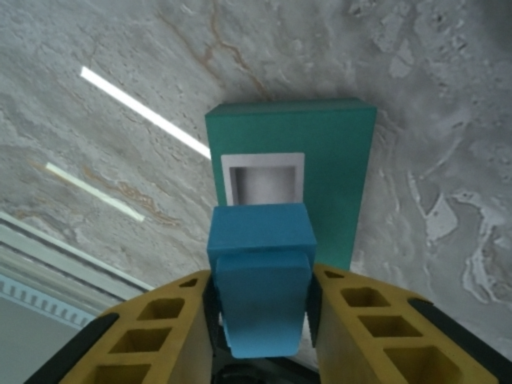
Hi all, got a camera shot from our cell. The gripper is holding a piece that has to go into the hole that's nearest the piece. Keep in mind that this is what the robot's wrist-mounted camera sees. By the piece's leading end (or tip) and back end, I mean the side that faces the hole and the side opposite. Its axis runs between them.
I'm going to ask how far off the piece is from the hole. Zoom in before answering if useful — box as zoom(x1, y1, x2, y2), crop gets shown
zoom(120, 80, 380, 340)
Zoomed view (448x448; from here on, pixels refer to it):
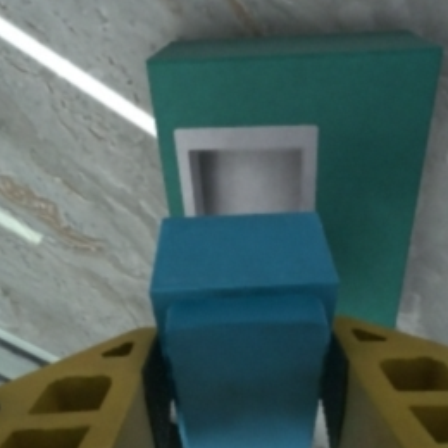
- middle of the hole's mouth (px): (250, 241)
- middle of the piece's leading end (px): (242, 315)
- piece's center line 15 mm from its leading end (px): (245, 372)
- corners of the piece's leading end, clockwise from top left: (160, 217), (318, 210), (299, 383), (190, 388)
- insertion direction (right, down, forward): [0.08, -0.48, 0.87]
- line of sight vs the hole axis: 35°
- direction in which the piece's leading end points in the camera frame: [-0.03, -0.58, 0.81]
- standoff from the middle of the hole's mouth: 38.5 mm
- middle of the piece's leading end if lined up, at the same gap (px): (242, 330)
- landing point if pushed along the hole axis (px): (250, 228)

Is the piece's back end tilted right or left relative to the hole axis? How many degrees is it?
right, 7°

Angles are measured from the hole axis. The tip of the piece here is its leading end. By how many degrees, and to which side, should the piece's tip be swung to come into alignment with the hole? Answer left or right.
7 degrees, right

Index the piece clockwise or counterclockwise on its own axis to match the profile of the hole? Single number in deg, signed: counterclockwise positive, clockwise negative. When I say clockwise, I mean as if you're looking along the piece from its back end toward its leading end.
2

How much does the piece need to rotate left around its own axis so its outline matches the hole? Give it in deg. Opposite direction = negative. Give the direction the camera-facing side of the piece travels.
2

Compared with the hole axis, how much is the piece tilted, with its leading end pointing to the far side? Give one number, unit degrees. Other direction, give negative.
-7

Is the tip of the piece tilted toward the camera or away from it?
toward

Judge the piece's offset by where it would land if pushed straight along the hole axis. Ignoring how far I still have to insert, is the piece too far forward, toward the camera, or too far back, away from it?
It's too far forward.

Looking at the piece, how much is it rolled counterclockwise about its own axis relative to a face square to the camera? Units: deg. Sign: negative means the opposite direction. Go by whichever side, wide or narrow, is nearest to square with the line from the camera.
-1
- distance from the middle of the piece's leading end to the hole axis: 5.2 mm
